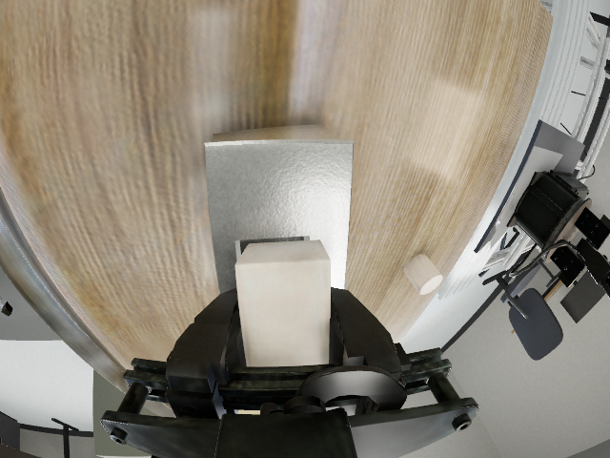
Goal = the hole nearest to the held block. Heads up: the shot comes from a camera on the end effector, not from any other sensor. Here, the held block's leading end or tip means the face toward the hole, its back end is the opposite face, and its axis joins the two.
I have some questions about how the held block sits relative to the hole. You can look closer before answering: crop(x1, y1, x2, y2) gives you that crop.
crop(170, 170, 410, 410)
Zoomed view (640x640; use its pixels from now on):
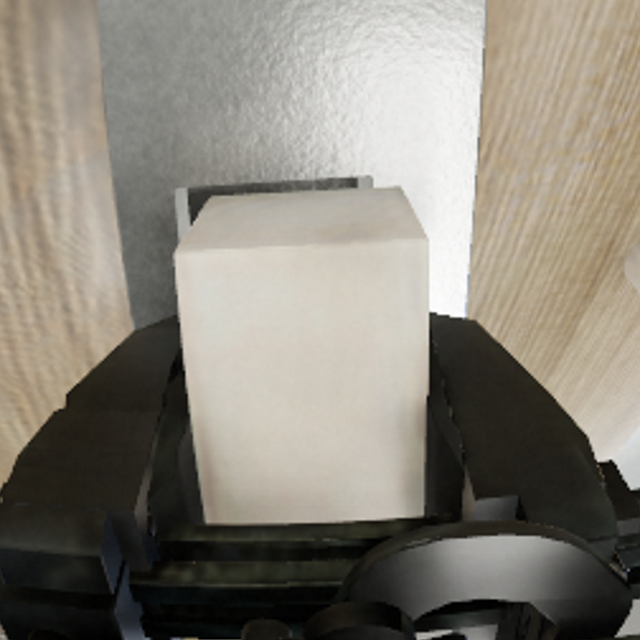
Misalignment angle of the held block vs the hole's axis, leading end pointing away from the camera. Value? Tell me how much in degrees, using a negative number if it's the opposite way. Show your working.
If it were straight, the held block would be seen about 37° from end-on
It's seen about 25° from end-on
Its back end leans 37 - 25 = 12° closer to the camera, so its leading end points farther from the camera
=> +12
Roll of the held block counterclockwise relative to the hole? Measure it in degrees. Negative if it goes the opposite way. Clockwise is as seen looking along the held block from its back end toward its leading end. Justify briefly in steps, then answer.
Across its leading end, its midline runs from [222, 374] to [403, 369]
Matched to the hole, that would run from [222, 373] to [403, 370]
So it's rolled about 1° counterclockwise
=> +1
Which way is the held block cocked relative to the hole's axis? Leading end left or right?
right
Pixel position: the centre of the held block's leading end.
[312, 373]
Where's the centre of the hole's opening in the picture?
[281, 350]
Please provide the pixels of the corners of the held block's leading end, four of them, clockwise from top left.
[209, 191], [402, 186], [402, 517], [238, 522]
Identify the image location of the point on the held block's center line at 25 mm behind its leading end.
[311, 452]
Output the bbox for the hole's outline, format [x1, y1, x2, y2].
[173, 175, 373, 483]
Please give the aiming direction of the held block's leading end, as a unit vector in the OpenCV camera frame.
[-0.05, -0.15, 0.99]
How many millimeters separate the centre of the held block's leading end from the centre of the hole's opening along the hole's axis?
7.2 mm
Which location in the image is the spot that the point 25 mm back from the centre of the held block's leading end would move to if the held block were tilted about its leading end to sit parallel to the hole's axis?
[329, 479]
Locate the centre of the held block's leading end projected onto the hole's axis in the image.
[283, 375]
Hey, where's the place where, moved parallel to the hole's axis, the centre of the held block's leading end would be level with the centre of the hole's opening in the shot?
[309, 348]
